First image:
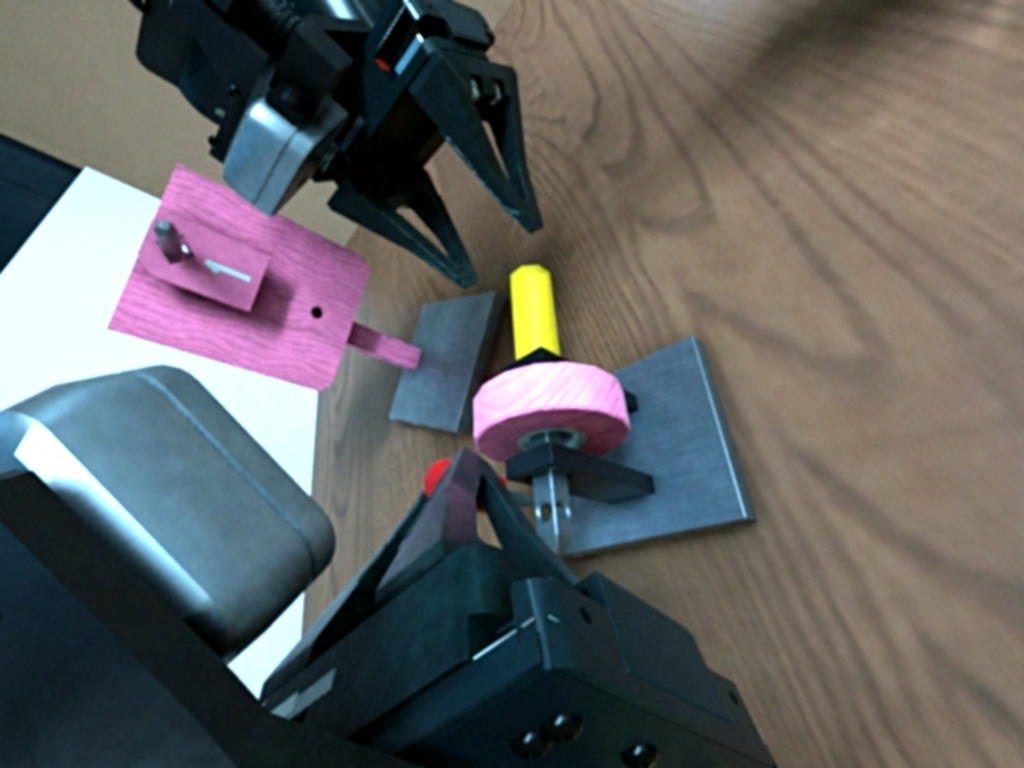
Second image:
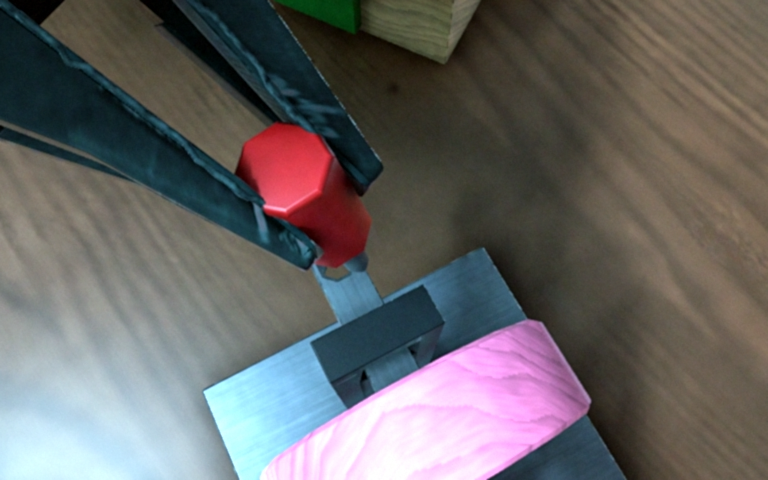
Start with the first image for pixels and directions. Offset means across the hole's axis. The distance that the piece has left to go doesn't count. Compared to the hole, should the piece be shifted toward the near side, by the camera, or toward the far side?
Toward the near side, 6.0 mm.
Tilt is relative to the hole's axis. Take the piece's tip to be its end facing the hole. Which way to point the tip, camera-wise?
Toward the camera.
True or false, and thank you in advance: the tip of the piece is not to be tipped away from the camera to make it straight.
True
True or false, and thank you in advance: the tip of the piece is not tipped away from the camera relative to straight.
False
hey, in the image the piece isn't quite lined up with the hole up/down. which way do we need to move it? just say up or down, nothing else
down
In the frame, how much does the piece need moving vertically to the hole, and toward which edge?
2.7 mm, toward the bottom edge
